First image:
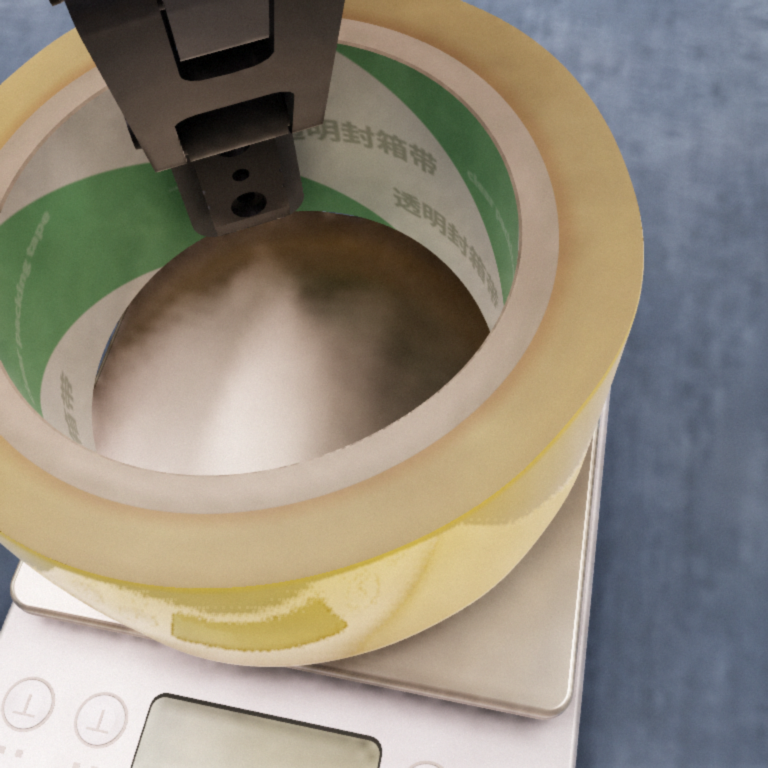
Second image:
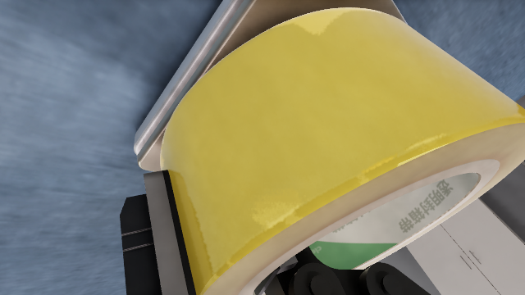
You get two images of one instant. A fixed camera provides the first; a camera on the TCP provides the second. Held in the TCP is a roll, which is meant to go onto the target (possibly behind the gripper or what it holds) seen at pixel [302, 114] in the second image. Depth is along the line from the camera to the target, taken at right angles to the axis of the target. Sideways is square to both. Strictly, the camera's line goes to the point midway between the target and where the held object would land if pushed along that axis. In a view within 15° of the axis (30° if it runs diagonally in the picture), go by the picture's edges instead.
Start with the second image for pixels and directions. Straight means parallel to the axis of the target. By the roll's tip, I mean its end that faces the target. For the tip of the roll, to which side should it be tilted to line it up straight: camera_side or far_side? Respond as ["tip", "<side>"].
["tip", "far_side"]
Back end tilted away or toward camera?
away
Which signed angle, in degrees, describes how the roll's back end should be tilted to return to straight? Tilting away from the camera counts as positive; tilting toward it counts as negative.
-3°
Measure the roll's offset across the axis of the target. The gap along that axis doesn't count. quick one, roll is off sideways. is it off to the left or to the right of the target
to the left
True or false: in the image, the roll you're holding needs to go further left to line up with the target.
False
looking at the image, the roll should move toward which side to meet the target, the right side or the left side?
the right side
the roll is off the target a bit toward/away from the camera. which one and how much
away, 1.1 mm
